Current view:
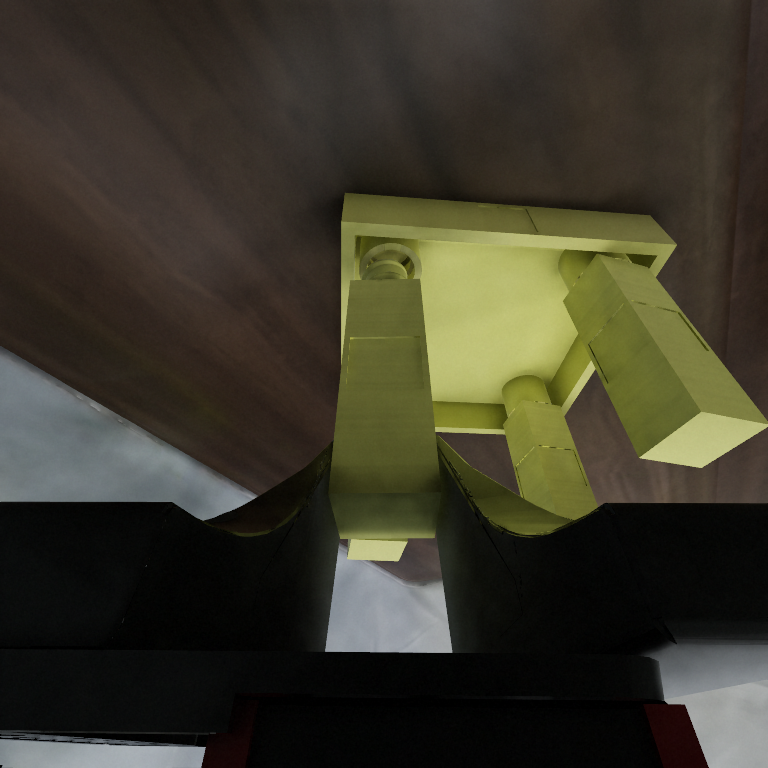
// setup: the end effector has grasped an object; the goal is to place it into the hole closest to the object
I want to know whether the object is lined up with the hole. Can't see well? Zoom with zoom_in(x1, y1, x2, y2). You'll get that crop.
zoom_in(250, 180, 470, 400)
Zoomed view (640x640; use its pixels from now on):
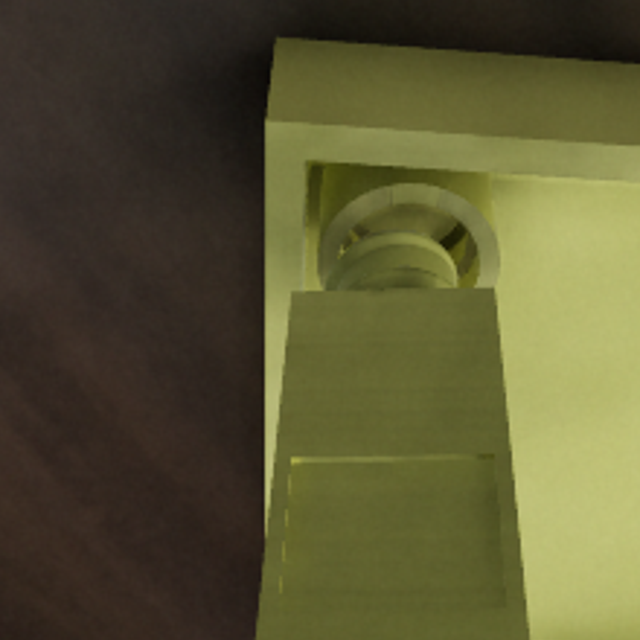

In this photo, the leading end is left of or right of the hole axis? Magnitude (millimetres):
Left, 2 mm

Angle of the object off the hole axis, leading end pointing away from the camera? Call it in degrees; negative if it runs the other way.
+1

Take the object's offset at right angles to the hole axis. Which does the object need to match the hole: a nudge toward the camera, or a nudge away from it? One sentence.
It needs a nudge away from the camera.
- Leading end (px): (396, 279)
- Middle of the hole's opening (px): (408, 267)
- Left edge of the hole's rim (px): (337, 269)
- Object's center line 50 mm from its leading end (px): (396, 478)
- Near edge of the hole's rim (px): (407, 202)
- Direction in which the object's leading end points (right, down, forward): [0.00, -0.74, 0.68]
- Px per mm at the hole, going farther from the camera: 5.0

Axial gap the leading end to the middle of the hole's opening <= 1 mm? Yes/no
No
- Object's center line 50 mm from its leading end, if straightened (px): (401, 482)
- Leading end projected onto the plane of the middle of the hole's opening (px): (395, 253)
